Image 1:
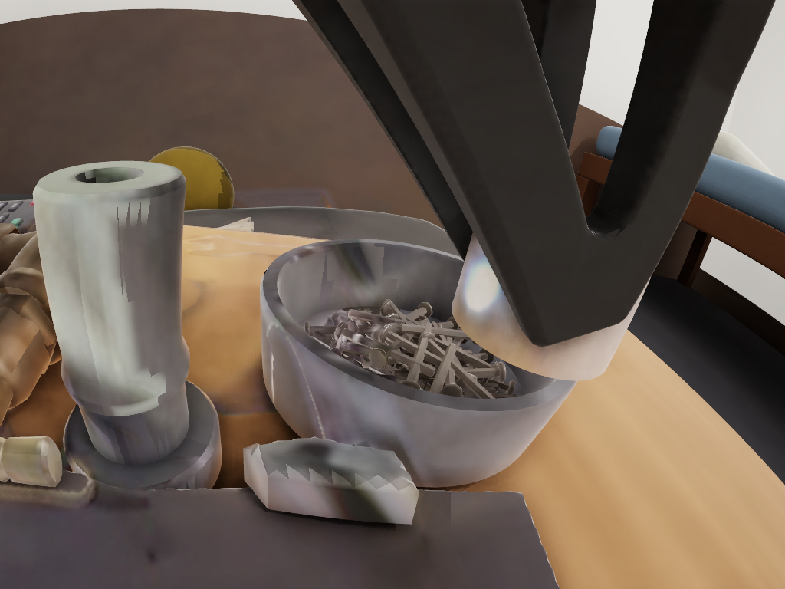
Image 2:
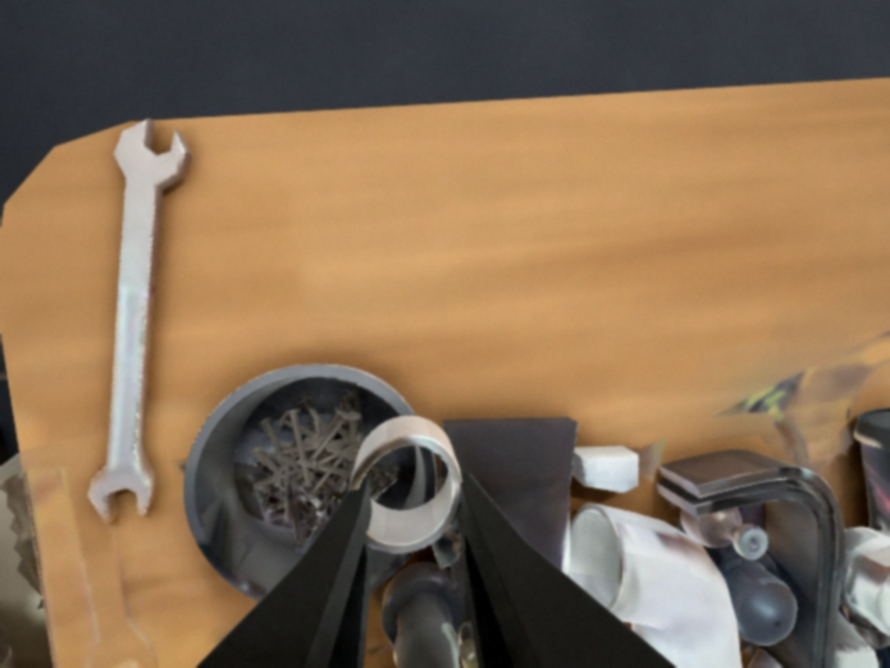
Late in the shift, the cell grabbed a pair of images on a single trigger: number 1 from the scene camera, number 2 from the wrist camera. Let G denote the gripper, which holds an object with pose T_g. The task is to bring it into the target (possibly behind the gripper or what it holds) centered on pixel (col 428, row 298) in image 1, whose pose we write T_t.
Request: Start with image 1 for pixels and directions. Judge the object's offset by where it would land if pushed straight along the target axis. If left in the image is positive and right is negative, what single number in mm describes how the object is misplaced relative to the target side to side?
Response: -21.6 mm
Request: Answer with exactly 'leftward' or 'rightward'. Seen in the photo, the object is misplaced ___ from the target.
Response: rightward
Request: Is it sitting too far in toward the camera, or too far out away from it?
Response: Too far in toward the camera
